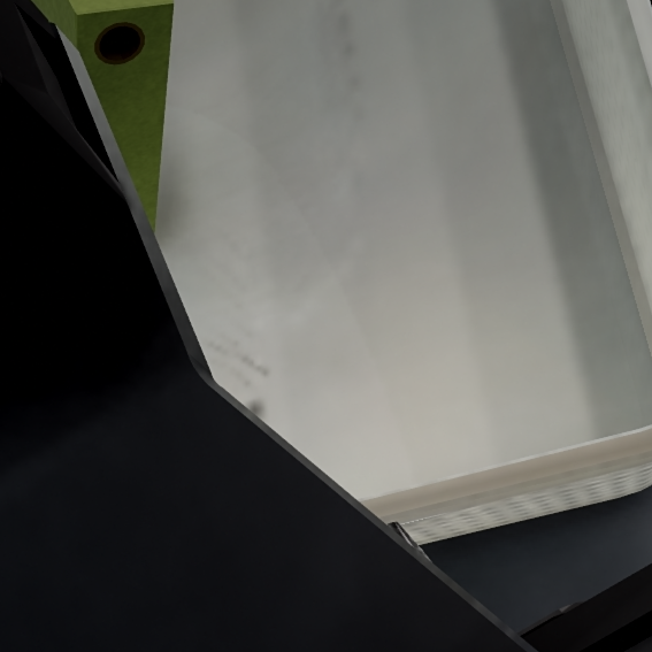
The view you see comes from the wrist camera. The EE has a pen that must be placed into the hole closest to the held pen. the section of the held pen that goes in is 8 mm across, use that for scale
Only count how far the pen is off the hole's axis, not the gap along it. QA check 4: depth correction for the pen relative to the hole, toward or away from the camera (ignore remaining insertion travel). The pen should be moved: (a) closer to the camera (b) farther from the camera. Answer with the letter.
a
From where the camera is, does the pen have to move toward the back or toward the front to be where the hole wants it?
front
